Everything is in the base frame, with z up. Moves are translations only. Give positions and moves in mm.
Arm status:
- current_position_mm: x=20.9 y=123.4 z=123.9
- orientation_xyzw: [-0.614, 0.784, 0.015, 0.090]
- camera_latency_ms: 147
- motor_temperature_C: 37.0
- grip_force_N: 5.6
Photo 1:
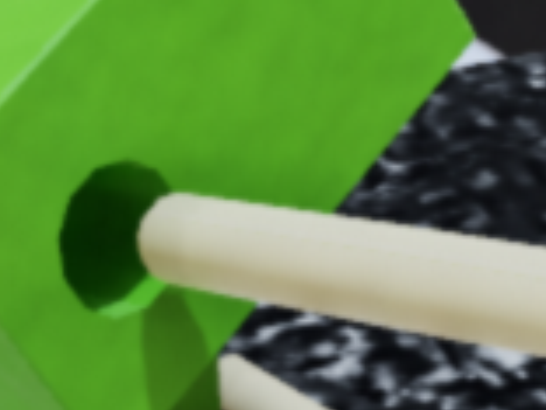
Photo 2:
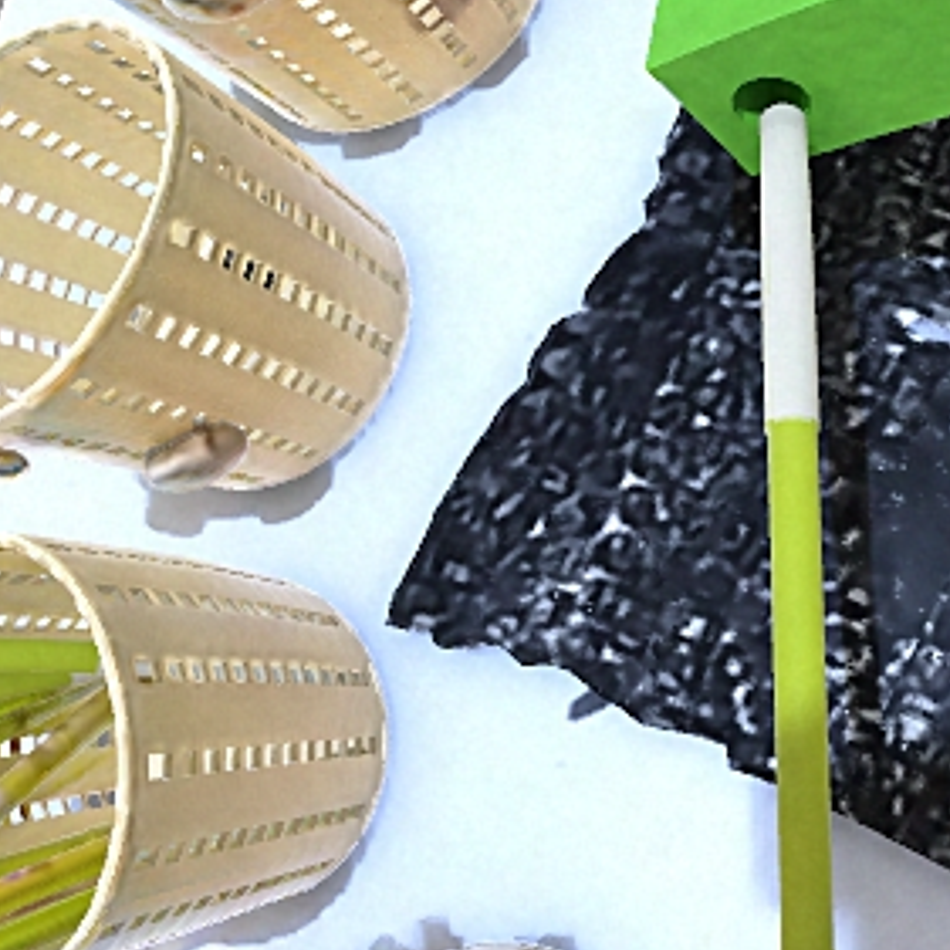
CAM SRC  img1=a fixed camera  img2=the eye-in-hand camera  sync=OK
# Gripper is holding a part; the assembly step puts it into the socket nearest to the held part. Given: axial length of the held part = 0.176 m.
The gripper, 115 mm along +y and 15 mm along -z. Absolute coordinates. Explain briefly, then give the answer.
Now at x=20.9 y=123.4 z=123.9
Move by x=0.0 y=115.0 z=-15.0
x: 20.9 + 0.0 = 20.9
y: 123.4 + 115.0 = 238.4
z: 123.9 - 15.0 = 108.9
=> x=20.9 y=238.4 z=108.9
